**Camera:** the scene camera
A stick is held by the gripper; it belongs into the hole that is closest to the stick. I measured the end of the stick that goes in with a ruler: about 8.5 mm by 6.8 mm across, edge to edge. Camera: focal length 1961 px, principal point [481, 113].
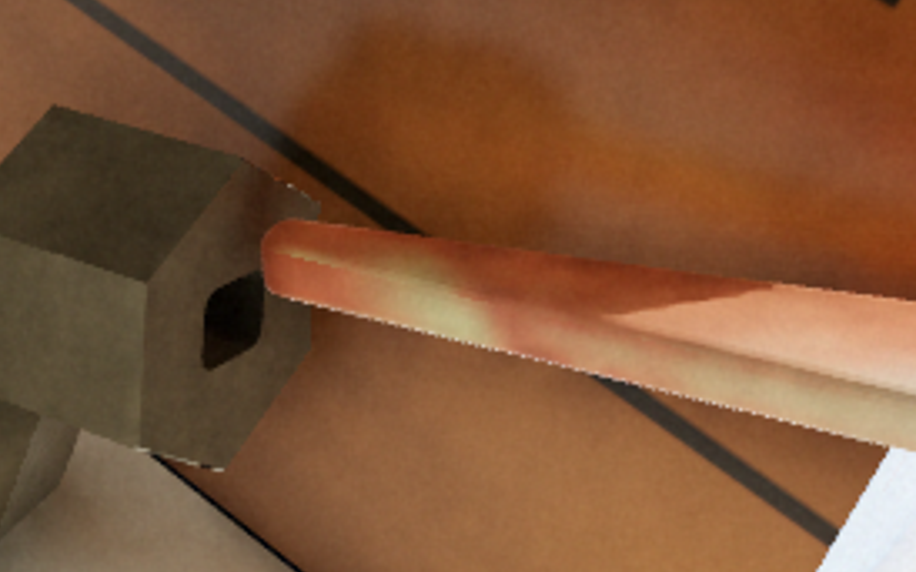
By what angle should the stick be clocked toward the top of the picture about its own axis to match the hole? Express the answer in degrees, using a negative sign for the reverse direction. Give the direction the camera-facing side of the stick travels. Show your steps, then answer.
Across its leading end, its midline runs from [264, 226] to [270, 281]
Matched to the hole, that would run from [268, 222] to [266, 284]
So it's rolled about 15° toward the bottom of the picture
Final answer: +15

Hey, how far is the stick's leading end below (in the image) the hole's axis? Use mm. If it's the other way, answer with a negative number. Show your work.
Leading end at [267, 253], hole at [233, 319]
Gap along the axis ≈ 2.3 mm
Pushed straight in, it lands at [248, 248]
Its miss has a component of 72.5 px toward the top of the picture
Scale that way ≈ 9.75 px/mm
Offset = 72.5 / 9.75 = 7.4 mm
Final answer: -7.4

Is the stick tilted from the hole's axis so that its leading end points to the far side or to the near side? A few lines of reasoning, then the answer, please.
If it were straight, the stick would be seen about 59° from end-on
It's seen about 66° from end-on
Its back end leans 66 - 59 = 7° to the far side, so its leading end points to the near side
Final answer: near side
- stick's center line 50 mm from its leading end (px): [744, 343]
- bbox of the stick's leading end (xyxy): [253, 217, 281, 290]
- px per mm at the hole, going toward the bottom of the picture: 9.8
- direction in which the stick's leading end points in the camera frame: [-0.94, -0.15, 0.32]
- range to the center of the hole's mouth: 20.6 cm
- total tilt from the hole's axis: 9 deg
